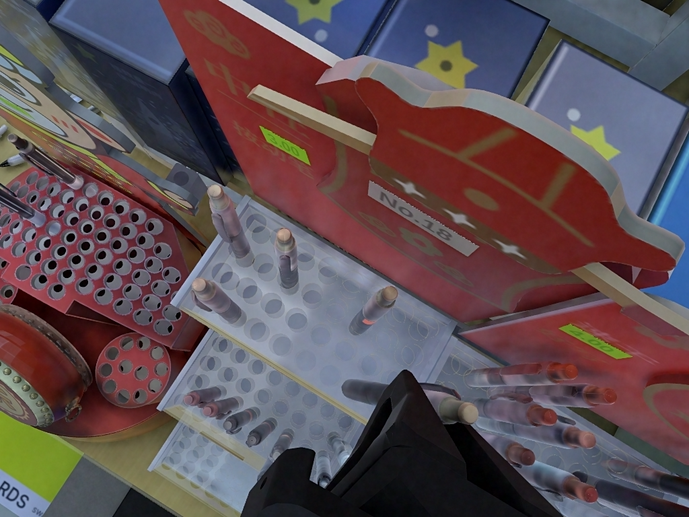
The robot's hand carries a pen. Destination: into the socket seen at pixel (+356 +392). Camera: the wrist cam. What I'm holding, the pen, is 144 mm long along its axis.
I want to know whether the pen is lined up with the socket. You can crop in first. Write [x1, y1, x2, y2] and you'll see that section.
[310, 340, 410, 440]
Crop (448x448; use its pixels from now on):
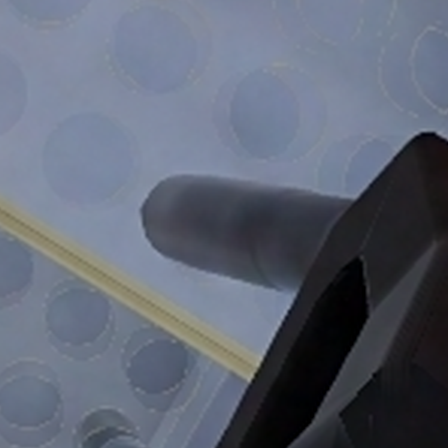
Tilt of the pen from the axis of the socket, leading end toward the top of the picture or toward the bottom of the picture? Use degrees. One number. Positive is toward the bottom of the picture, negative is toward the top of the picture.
0
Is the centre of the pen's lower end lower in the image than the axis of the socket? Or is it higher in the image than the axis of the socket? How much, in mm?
Higher, 3 mm
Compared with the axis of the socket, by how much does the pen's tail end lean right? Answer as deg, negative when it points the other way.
12
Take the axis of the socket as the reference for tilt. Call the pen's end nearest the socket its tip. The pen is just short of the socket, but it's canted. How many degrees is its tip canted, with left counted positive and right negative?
+12°
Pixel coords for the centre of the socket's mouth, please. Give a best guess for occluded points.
(208, 233)
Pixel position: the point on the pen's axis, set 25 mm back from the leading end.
(209, 223)
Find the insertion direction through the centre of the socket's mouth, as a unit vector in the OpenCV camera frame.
[-0.04, 0.20, 0.98]
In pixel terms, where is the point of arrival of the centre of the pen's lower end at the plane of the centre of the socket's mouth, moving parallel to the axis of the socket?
(152, 210)
